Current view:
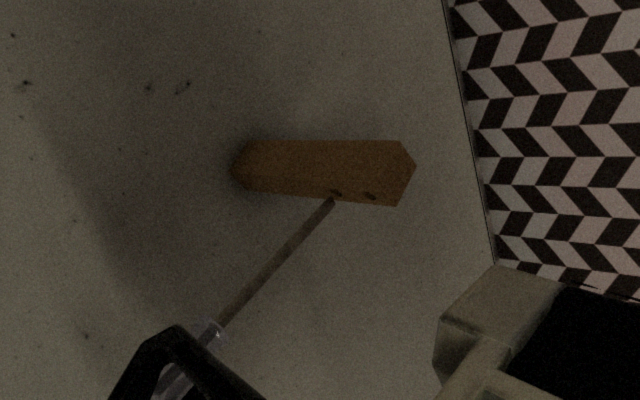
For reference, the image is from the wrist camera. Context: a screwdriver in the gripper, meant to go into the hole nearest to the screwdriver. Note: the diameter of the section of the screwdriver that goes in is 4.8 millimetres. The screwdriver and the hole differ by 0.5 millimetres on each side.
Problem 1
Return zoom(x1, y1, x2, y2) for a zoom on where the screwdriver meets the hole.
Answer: zoom(250, 170, 380, 300)
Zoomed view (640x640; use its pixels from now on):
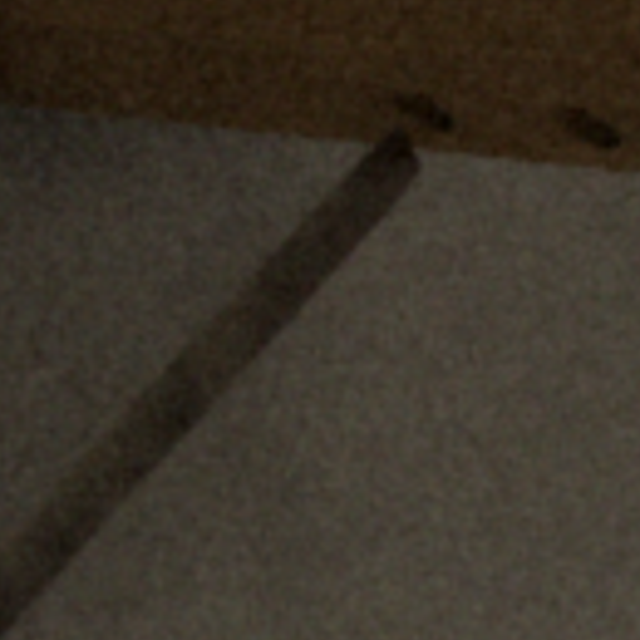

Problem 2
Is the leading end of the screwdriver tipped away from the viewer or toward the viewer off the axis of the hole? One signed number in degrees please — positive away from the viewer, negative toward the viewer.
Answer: 11

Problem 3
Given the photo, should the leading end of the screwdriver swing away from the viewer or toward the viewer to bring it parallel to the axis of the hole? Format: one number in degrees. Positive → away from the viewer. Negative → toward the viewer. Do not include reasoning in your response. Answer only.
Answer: -11

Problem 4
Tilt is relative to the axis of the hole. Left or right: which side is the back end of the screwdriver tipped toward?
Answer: Left

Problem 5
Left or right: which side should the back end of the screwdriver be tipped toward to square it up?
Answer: Right

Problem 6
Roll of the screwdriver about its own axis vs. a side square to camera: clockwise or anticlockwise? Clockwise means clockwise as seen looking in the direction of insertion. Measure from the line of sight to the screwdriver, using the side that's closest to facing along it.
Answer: clockwise
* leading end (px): [409, 147]
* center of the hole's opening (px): [423, 112]
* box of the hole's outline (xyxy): [392, 91, 454, 132]
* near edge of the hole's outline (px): [430, 100]
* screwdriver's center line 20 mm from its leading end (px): [266, 302]
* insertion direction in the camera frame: [0.45, -0.81, 0.36]
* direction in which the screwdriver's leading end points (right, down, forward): [0.59, -0.62, 0.52]
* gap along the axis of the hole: 3.3 mm
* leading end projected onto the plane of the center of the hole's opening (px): [427, 114]
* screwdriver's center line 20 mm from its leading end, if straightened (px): [300, 346]
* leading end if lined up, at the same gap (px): [406, 144]
